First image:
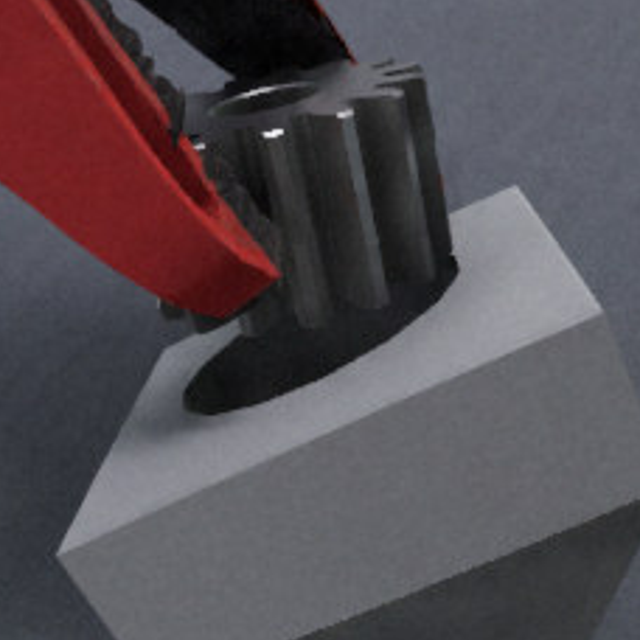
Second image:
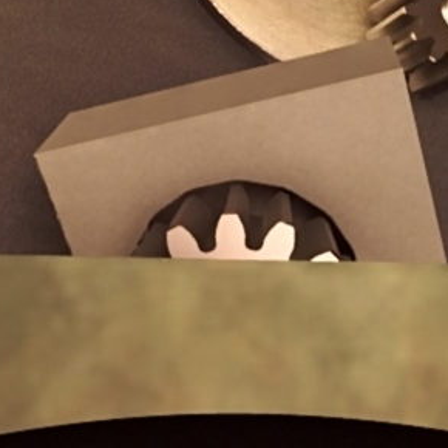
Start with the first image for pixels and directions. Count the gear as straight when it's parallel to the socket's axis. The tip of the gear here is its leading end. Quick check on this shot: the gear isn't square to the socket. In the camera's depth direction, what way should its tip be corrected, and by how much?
Toward the camera, 9.6°
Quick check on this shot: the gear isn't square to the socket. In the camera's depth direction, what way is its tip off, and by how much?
Away from the camera, 9.6°
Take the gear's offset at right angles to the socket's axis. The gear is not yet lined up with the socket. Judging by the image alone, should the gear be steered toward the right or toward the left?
Toward the left
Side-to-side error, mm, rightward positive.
2.3 mm
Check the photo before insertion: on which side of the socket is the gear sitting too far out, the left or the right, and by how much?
The right, 2.3 mm
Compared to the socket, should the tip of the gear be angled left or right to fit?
Right.
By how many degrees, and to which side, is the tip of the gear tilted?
13.6° to the left
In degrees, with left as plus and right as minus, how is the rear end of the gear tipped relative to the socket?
-13.6°
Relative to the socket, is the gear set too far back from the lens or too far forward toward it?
Too far forward toward the lens, 1.5 mm.
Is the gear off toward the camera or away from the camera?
toward the camera
